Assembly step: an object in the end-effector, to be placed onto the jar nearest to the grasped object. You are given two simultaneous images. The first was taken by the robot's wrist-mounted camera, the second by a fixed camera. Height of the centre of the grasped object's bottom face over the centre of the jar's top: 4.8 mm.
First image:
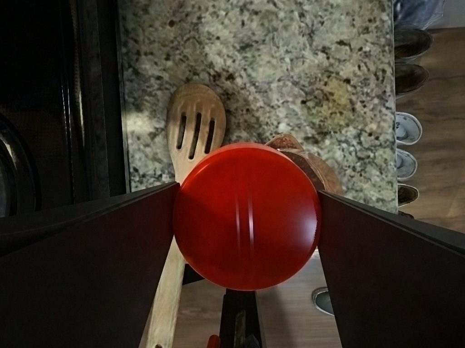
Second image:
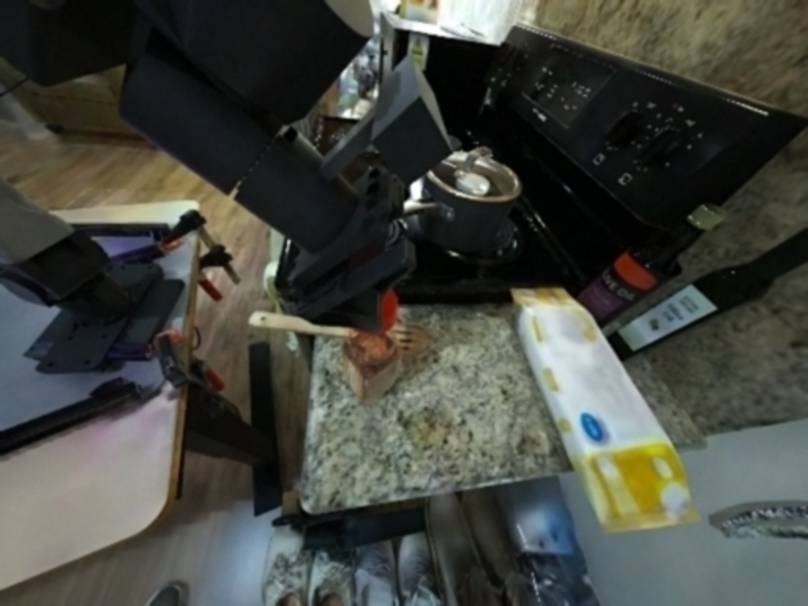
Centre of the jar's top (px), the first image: [289, 203]
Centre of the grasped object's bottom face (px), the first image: [245, 206]
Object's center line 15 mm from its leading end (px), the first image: [246, 217]
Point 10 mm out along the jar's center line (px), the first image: [294, 207]
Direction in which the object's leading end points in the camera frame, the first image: [0.02, -0.18, 0.98]
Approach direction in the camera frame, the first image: [0.03, -0.04, 1.00]
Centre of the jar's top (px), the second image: [372, 332]
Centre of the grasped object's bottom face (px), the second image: [372, 313]
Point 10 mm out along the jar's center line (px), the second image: [373, 327]
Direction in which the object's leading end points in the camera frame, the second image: [0.02, 0.60, 0.80]
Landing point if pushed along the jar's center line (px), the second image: [372, 316]
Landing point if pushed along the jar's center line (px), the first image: [245, 204]
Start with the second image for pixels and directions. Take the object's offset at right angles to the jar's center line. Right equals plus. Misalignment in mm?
-1.5 mm
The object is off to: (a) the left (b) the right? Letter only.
a
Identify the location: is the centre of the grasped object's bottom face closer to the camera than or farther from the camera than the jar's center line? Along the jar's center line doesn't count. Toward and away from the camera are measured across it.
Farther
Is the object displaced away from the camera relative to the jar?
Yes
